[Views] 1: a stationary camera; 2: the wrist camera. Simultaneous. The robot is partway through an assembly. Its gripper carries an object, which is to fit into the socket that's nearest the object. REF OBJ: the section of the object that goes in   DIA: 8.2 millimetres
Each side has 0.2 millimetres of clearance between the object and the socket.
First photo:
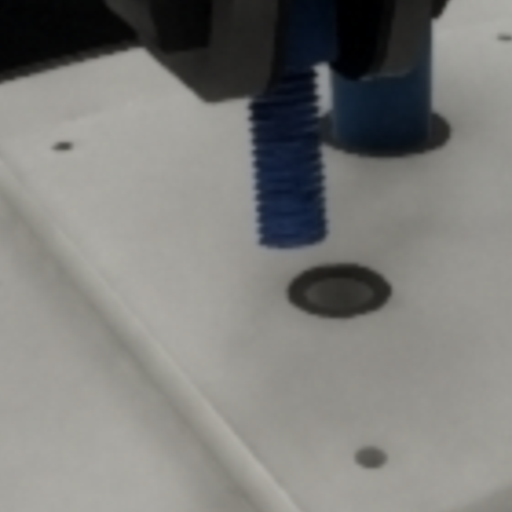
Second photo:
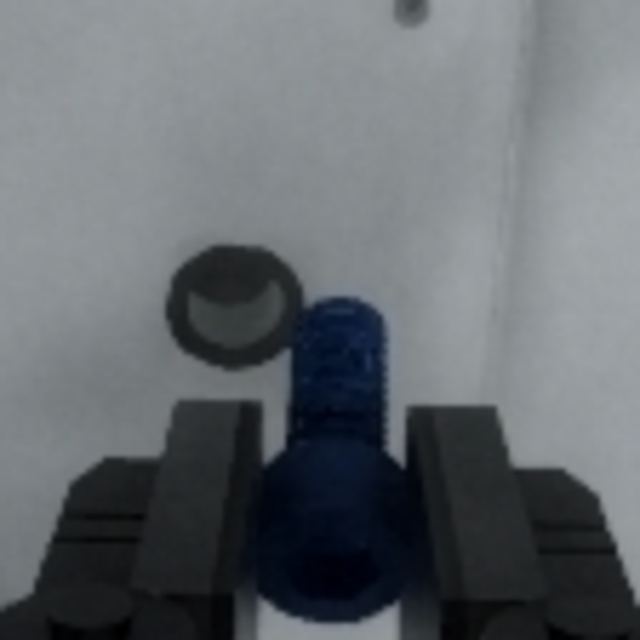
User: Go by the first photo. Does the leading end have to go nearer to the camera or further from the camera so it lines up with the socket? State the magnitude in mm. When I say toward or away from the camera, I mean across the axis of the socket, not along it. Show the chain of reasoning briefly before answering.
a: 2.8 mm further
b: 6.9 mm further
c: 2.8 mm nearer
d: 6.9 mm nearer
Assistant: The first photo: leading end at (293, 240), socket at (339, 290)
The second photo: leading end at (339, 329), socket at (235, 307)
Let g be the gap along the axis, d the offset away from the first photo's camera, and s the offset to the right in the first photo
s ≈ -5.4 mm
In the first photo it looks 5.7 mm out along the axis: 0.84 g + 0.53 d + 0.01 s = 5.7
In the second photo it looks 8.6 mm across the axis (right is positive): -0.65 d - 0.76 s = 8.6
Solving: g = 11.2 mm, d = -6.9 mm
Answer: b
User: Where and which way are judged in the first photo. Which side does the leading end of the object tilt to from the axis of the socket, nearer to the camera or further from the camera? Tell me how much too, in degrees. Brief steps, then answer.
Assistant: If it were straight, the object would be seen about 60° from end-on
It's seen about 76° from end-on
Its back end leans 76 - 60 = 16° further from the camera, so its leading end points nearer to the camera
Answer: Nearer, 16°
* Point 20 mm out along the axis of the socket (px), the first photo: (337, 145)
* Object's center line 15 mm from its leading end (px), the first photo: (284, 111)
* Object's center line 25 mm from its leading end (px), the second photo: (331, 535)
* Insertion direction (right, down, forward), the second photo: [-0.12, -0.41, 0.90]
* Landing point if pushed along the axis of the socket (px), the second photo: (326, 276)
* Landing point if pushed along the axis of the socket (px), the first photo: (295, 321)
